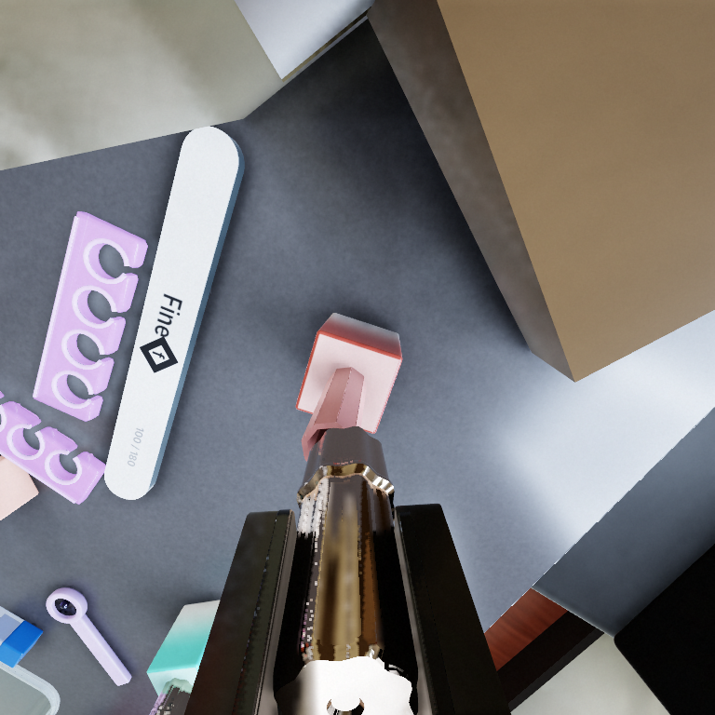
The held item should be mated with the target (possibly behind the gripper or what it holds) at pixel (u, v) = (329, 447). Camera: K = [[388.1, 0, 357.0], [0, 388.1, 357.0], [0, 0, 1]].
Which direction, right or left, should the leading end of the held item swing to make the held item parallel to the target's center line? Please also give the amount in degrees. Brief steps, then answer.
Leading end at (346, 459)
30 mm back along its center line: (346, 569)
If it were straight, that would be at (327, 564)
The difference has a component of 19.4 px right
At about 6.78 px/mm, that's 19.4 / 6.78 = 2.9 mm
Its back end leans asin(2.9 / 30) = 6° that way, so its leading end points left
Answer: 6 degrees right
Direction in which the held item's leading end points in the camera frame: [-0.02, -0.29, 0.96]
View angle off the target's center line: 29 degrees
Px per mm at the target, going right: 4.3
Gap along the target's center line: 4.5 mm
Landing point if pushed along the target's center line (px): (348, 449)
